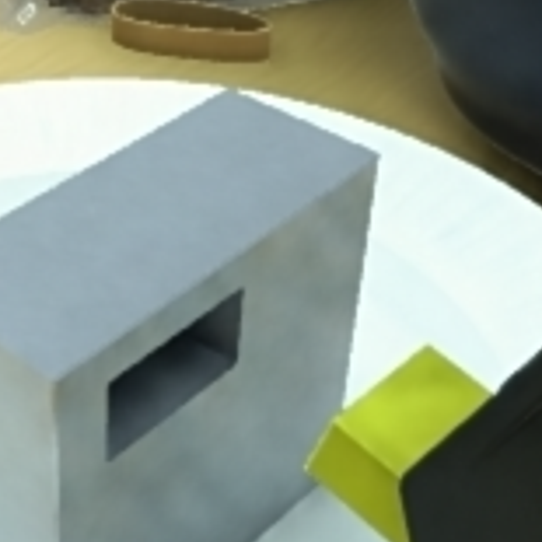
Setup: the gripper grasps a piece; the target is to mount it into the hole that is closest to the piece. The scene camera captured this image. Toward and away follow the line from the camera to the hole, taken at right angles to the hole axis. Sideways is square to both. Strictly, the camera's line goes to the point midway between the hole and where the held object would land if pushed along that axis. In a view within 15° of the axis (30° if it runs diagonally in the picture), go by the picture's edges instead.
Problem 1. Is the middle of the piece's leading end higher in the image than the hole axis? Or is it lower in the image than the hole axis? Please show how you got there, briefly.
Leading end at [366, 402], hole at [176, 373]
Gap along the axis ≈ 27.4 mm
Pushed straight in, it lands at [216, 314]
Its miss has a component of 70.7 px toward the top of the picture
Scale that way ≈ 6.41 px/mm
Offset = 70.7 / 6.41 = 11.0 mm
Answer: higher

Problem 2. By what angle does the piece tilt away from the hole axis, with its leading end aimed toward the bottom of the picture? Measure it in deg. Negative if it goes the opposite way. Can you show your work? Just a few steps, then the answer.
Leading end at [366, 402]
10 mm back along its center line: [424, 450]
If it were straight, that would be at [428, 439]
The difference has a component of 11.3 px toward the bottom of the picture
At about 7.21 px/mm, that's 11.3 / 7.21 = 1.6 mm
Its rear end leans asin(1.6 / 10) = 9° that way, so its leading end points toward the top of the picture
Answer: -9

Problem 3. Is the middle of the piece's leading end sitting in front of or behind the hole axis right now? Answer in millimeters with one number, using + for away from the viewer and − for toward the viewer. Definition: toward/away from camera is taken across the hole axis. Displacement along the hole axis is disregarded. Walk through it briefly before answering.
Leading end at [366, 402], hole at [176, 373]
Gap along the axis ≈ 27.4 mm
Pushed straight in, it lands at [216, 314]
Its miss has a component of 4.3 px away from the viewer
Scale that way ≈ 3.01 px/mm
Offset = 4.3 / 3.01 = 1.4 mm
Answer: 1.4

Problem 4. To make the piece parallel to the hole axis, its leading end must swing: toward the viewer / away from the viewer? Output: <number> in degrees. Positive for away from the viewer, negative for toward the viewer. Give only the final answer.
11

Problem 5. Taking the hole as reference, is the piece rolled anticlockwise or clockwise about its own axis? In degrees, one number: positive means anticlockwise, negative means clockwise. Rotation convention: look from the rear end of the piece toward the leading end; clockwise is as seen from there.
-7
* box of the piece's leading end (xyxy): [301, 339, 428, 469]
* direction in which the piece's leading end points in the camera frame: [-0.67, -0.56, 0.49]
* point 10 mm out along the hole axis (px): [227, 405]
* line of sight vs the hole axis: 63°
